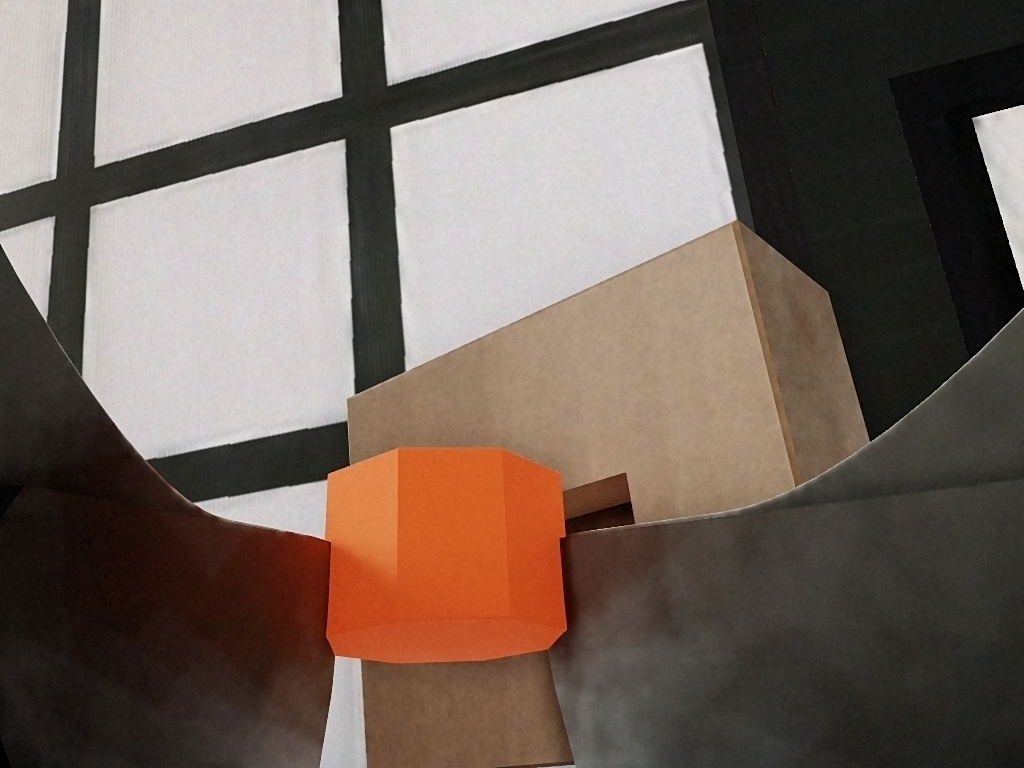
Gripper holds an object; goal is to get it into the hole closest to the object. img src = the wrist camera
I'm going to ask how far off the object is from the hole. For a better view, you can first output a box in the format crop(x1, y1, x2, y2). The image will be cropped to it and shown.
crop(230, 198, 800, 768)
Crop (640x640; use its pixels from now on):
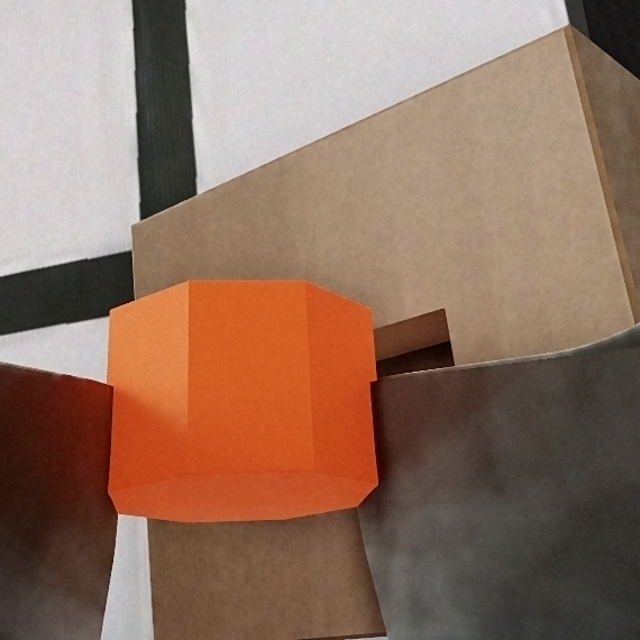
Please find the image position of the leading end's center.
(320, 429)
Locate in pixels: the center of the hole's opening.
(362, 412)
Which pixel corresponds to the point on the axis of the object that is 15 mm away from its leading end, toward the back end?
(239, 409)
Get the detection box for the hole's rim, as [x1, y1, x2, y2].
[269, 307, 473, 509]
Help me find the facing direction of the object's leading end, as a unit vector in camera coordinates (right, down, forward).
[0.61, 0.32, 0.72]
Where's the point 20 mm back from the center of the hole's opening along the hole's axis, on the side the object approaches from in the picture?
(261, 404)
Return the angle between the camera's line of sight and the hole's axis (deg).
37
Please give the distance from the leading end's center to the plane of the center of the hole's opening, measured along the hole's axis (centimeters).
1.05
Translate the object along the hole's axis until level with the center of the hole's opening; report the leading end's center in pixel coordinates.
(370, 432)
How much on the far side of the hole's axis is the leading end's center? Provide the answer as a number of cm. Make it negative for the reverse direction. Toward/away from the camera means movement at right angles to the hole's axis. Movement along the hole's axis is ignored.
-0.15
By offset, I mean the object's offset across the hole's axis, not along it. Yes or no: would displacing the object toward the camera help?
No
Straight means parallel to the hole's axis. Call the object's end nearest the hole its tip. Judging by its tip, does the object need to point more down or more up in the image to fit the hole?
up
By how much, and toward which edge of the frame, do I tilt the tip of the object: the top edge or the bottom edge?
7° toward the top edge
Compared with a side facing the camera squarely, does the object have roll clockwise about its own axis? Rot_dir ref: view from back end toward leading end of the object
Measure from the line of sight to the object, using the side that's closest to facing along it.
No
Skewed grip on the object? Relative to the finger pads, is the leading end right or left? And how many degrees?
45° right
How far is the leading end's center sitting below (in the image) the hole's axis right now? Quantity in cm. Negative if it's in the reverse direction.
0.26
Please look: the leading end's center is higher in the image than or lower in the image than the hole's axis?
Lower
